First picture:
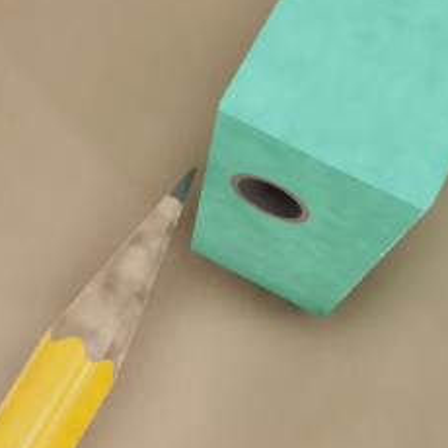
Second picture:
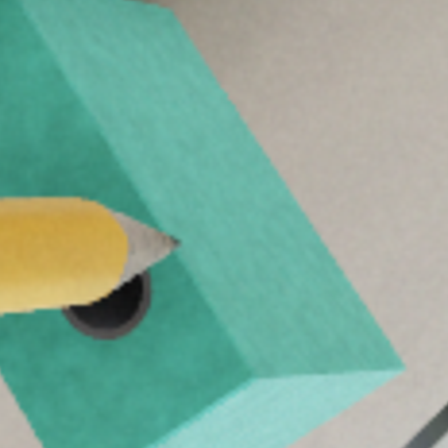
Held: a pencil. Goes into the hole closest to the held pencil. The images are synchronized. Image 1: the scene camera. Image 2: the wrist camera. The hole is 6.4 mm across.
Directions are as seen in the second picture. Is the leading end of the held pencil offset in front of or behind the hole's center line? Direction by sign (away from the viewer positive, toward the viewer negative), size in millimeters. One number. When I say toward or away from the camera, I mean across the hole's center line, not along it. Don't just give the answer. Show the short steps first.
The second picture: leading end at (177, 243), hole at (103, 287)
The first picture: leading end at (194, 167), hole at (269, 198)
Let g be the gap along the axis, d the offset away from the second picture's camera, and s the offset downward in the second picture
s ≈ -3.5 mm
In the second picture it looks -5.5 mm out along the axis: 0.4 g + 0.92 d + 0.02 s = -5.5
In the first picture it looks 0.6 mm out along the axis: 0.93 g + 0.19 d - 0.31 s = 0.6
Solving: g = 0.8 mm, d = -6.2 mm
Final answer: -6.2
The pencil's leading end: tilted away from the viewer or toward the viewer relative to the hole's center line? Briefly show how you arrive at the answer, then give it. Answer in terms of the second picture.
If it were straight, the pencil would be seen about 22° from end-on
It's seen about 19° from end-on
Its rear end leans 22 - 19 = 3° toward the viewer, so its leading end points away from the viewer
Final answer: away
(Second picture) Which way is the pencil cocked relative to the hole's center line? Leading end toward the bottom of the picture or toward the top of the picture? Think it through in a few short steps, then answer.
Leading end at (177, 243)
30 mm back along its center line: (21, 254)
If it were straight, that would be at (2, 235)
The difference has a component of 18.7 px toward the bottom of the picture
At about 15.47 px/mm, that's 18.7 / 15.47 = 1.2 mm
Its rear end leans asin(1.2 / 30) = 2° that way, so its leading end points toward the top of the picture
Final answer: up
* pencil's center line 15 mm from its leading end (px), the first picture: (110, 306)
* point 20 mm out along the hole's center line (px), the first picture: (161, 392)
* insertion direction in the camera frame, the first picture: [0.50, -0.86, 0.14]
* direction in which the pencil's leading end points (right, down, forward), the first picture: [0.51, -0.84, 0.20]
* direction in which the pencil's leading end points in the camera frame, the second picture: [0.52, 0.10, 0.85]
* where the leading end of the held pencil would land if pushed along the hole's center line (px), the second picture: (181, 243)
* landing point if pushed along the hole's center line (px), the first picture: (199, 160)
